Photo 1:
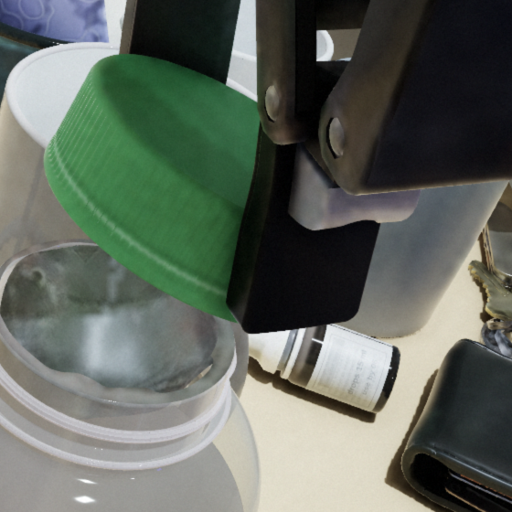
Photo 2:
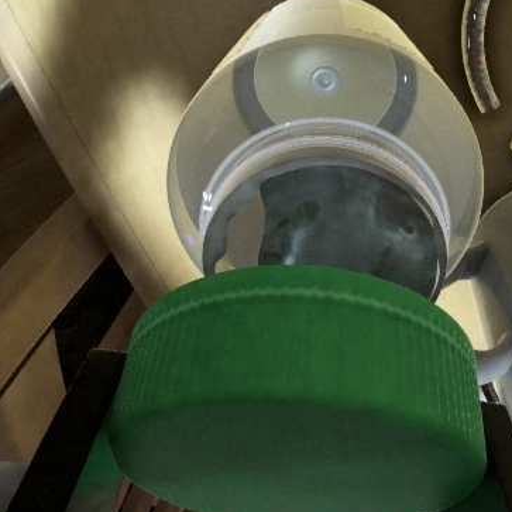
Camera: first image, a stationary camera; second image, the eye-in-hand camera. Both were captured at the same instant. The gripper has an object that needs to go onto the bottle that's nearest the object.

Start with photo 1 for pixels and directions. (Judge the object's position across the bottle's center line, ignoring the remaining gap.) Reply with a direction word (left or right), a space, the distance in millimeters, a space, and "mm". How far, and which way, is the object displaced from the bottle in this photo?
right 7.5 mm
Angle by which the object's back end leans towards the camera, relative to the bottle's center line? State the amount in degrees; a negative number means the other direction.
-8
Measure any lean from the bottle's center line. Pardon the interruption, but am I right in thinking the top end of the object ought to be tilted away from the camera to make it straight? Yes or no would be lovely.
No
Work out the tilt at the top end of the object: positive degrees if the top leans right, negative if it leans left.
+12°
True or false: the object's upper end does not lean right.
false
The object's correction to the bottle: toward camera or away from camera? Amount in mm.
Toward camera, 1.5 mm.
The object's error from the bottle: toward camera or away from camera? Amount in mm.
Away from camera, 1.5 mm.
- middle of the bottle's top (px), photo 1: (114, 315)
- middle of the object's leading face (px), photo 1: (186, 224)
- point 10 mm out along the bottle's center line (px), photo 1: (127, 273)
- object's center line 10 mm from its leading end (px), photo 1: (212, 181)
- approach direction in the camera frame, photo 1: [-0.29, 0.86, 0.43]
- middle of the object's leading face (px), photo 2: (301, 379)
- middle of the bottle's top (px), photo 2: (324, 270)
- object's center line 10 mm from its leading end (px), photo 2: (297, 433)
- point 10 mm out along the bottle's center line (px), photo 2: (324, 301)
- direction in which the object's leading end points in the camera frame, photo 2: [0.07, -0.81, 0.58]
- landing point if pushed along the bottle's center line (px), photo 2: (306, 297)
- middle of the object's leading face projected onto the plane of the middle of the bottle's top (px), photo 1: (152, 322)
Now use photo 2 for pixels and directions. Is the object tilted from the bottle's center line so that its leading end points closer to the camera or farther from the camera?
closer
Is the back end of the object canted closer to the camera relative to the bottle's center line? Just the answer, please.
no
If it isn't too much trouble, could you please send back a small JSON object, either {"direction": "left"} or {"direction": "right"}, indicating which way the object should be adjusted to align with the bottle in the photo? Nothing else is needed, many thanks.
{"direction": "right"}
